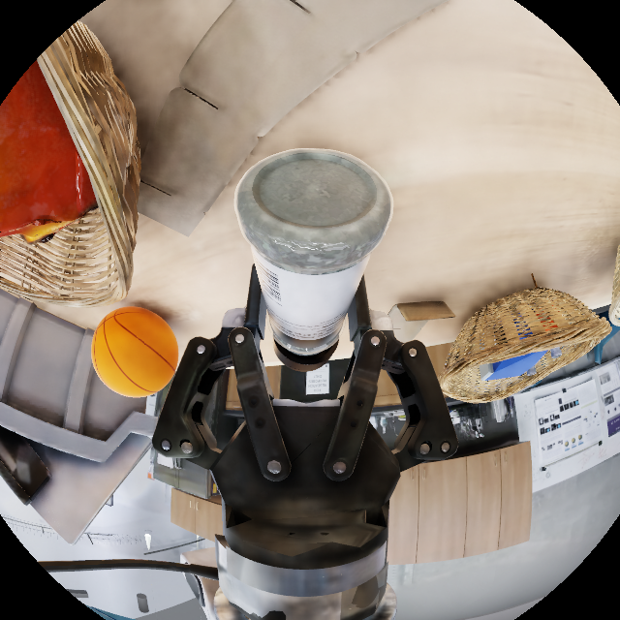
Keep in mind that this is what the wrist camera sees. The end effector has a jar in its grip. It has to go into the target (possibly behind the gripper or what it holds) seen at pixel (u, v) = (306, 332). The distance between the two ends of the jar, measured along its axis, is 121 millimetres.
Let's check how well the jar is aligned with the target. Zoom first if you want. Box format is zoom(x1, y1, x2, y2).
zoom(120, 90, 440, 410)
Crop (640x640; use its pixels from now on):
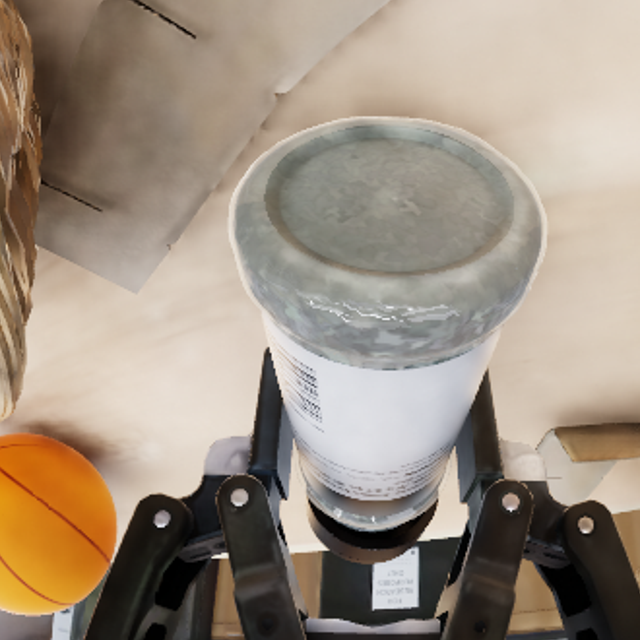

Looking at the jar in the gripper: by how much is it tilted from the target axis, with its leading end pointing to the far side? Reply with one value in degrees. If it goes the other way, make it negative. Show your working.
If it were straight, the jar would be seen about 27° from end-on
It's seen about 20° from end-on
Its back end leans 27 - 20 = 7° to the near side, so its leading end points to the far side
Final answer: 7

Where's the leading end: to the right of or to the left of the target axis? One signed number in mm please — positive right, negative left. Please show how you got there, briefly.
Leading end at (371, 474), target at (373, 485)
Gap along the axis ≈ 9.0 mm
Pushed straight in, it lands at (368, 485)
Its miss has a component of 5.1 px left
Scale that way ≈ 2.72 px/mm
Offset = 5.1 / 2.72 = 1.9 mm
Final answer: -1.9
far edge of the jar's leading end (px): (387, 424)
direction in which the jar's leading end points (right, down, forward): [-0.04, 0.41, 0.91]
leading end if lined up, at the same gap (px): (377, 474)
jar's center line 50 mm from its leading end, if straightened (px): (396, 393)
